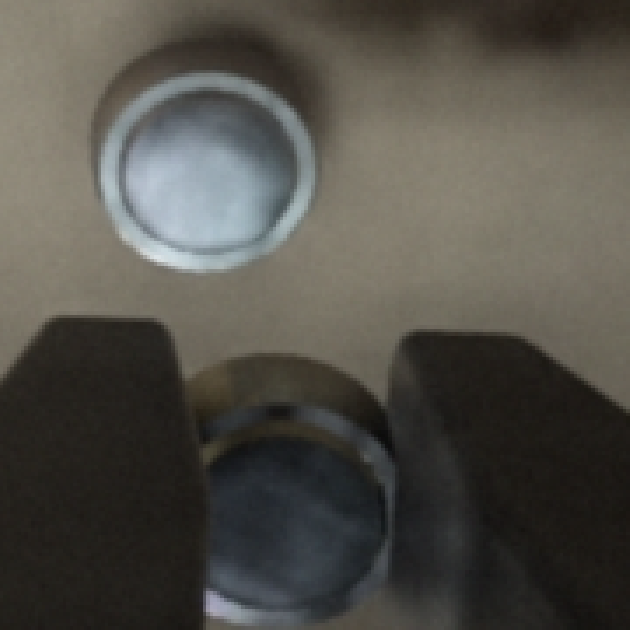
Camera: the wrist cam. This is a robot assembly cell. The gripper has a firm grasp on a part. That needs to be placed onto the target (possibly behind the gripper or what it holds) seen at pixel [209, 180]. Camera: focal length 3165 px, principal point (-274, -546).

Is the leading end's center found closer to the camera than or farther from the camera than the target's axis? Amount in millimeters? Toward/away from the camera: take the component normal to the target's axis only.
2 mm farther

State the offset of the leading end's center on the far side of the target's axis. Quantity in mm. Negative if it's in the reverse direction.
2
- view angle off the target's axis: 26.5°
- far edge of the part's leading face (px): (295, 581)
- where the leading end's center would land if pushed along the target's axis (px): (216, 224)
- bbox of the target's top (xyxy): [98, 76, 320, 282]
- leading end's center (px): (270, 466)
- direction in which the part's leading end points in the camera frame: [0.06, -0.24, 0.97]
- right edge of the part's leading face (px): (402, 442)
